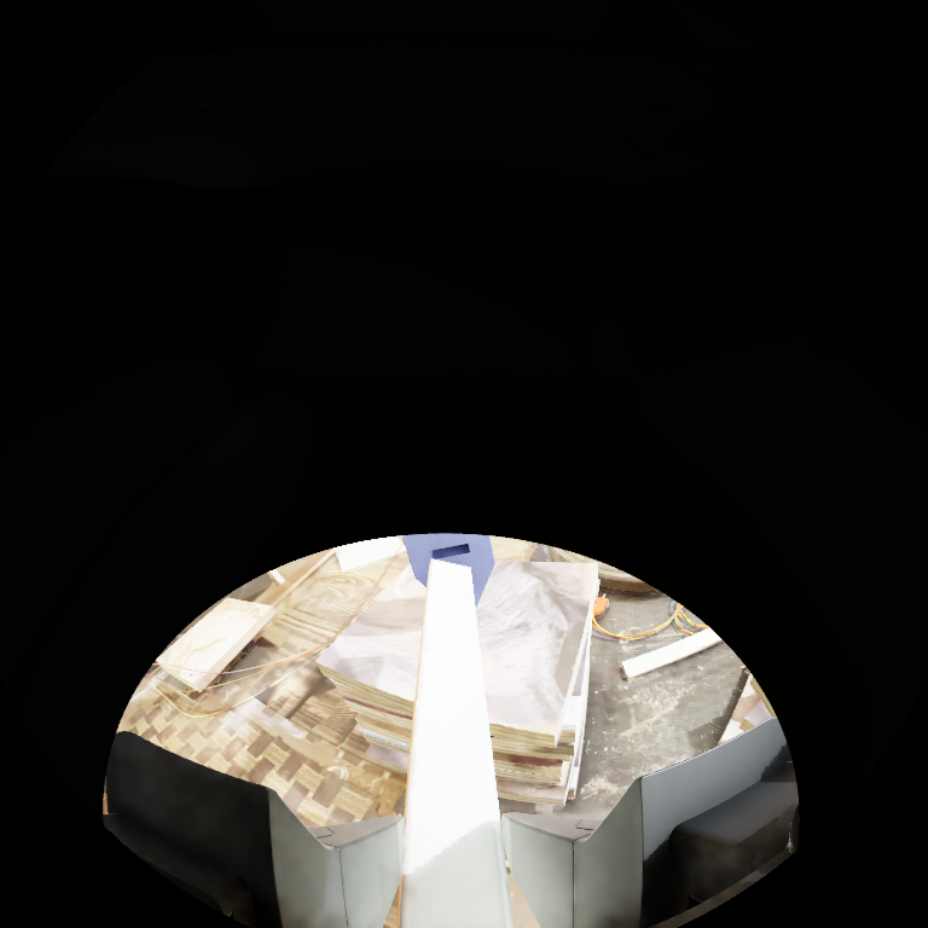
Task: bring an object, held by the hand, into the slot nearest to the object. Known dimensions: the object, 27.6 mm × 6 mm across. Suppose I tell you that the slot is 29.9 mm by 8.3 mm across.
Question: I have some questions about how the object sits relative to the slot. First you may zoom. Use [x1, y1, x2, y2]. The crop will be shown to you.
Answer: [360, 520, 530, 690]
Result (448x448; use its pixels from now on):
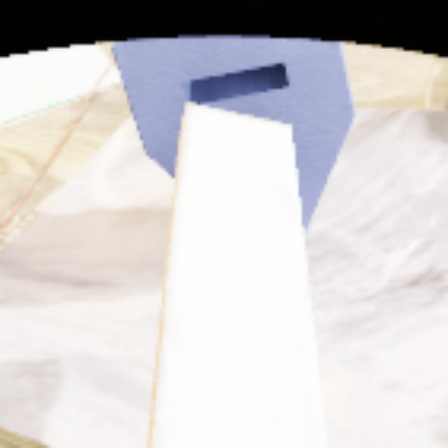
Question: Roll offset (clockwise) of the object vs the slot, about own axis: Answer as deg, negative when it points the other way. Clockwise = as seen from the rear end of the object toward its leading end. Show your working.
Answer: Across its leading end, its midline runs from x=184, y=111 to x=287, y=134
Matched to the slot, that would run from x=184, y=133 to x=288, y=113
So it's rolled about 27° clockwise
Answer: 27
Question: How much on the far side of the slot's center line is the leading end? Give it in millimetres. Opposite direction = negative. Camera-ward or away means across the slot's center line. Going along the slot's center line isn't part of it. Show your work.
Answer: Leading end at x=236, y=123, slot at x=235, y=84
Gap along the axis ≈ 27.4 mm
Pushed straight in, it lands at x=235, y=72
Its miss has a component of 12.5 px towards the camera
Scale that way ≈ 3.01 px/mm
Offset = 12.5 / 3.01 = 4.2 mm
Answer: -4.2
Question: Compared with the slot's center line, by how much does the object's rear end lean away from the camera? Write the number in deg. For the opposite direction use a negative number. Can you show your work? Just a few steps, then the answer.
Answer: If it were straight, the object would be seen about 33° from end-on
It's seen about 28° from end-on
Its rear end leans 33 - 28 = 5° towards the camera, so its leading end points away from the camera
Answer: -5
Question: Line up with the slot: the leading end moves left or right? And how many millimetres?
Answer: 0.0 mm
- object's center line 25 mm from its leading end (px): x=236, y=173
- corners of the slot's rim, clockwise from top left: x=181, y=82, x=284, y=62, x=289, y=86, x=188, y=106
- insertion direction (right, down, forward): [-0.04, -0.27, 0.96]
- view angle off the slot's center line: 30 degrees
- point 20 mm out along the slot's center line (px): x=236, y=121
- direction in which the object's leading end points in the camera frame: [-0.04, -0.20, 0.98]
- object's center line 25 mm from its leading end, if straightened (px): x=236, y=179
